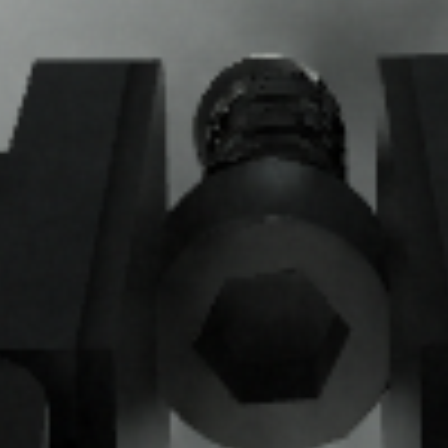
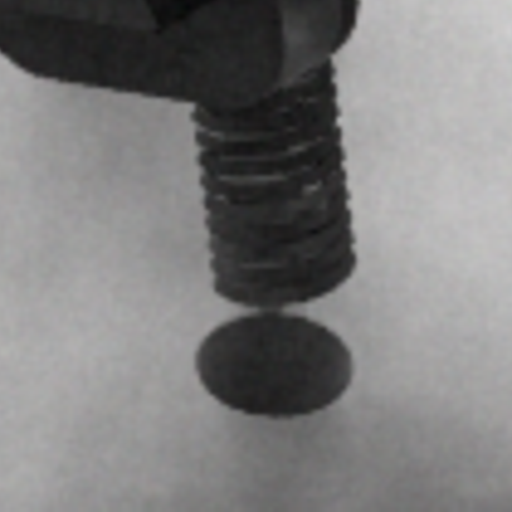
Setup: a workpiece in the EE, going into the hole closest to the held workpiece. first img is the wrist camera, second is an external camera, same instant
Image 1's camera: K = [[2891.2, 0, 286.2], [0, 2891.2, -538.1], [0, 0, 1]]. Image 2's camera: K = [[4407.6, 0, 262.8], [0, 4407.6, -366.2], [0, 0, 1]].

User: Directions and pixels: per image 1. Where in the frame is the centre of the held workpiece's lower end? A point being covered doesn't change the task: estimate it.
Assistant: [276, 133]
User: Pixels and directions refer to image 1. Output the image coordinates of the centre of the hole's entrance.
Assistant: [266, 130]
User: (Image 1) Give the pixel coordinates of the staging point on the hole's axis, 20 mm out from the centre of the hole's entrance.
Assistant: [302, 161]
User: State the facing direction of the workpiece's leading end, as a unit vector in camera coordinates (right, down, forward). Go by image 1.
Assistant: [0.01, -0.13, 0.99]
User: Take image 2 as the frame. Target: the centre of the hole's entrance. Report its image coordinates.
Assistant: [275, 363]
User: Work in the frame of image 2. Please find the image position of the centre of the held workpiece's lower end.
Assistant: [285, 276]
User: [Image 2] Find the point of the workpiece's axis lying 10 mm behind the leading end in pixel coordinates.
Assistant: [266, 114]
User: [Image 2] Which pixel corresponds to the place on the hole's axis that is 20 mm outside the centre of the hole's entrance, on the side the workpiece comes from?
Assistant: [289, 83]
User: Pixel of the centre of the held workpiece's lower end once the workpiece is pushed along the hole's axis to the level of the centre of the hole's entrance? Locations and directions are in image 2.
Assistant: [280, 365]
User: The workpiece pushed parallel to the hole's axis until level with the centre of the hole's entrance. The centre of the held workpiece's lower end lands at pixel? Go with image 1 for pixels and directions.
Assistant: [265, 124]
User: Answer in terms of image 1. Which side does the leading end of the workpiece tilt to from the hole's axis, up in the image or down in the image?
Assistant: Up
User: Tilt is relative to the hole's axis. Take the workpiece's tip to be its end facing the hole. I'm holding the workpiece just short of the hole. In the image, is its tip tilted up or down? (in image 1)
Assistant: Up
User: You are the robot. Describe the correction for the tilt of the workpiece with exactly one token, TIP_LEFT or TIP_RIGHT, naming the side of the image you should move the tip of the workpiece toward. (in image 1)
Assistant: TIP_LEFT
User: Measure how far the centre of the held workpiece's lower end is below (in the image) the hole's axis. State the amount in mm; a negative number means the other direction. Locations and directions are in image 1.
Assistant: 0
